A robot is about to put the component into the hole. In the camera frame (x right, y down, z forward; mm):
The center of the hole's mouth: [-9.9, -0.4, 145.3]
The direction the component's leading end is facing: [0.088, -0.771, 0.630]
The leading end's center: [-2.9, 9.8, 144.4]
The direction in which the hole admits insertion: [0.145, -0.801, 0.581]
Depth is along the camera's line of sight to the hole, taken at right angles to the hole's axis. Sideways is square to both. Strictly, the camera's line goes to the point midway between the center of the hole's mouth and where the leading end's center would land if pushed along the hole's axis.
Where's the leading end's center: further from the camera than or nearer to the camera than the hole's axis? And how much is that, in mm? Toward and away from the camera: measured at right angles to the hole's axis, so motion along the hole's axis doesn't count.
Further, 4.0 mm
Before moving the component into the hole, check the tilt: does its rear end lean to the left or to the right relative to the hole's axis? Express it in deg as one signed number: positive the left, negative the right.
-2.8
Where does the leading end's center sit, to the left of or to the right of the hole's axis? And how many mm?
Right, 8.9 mm
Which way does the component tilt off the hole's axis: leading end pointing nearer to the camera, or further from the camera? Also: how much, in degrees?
Further, 3.8°
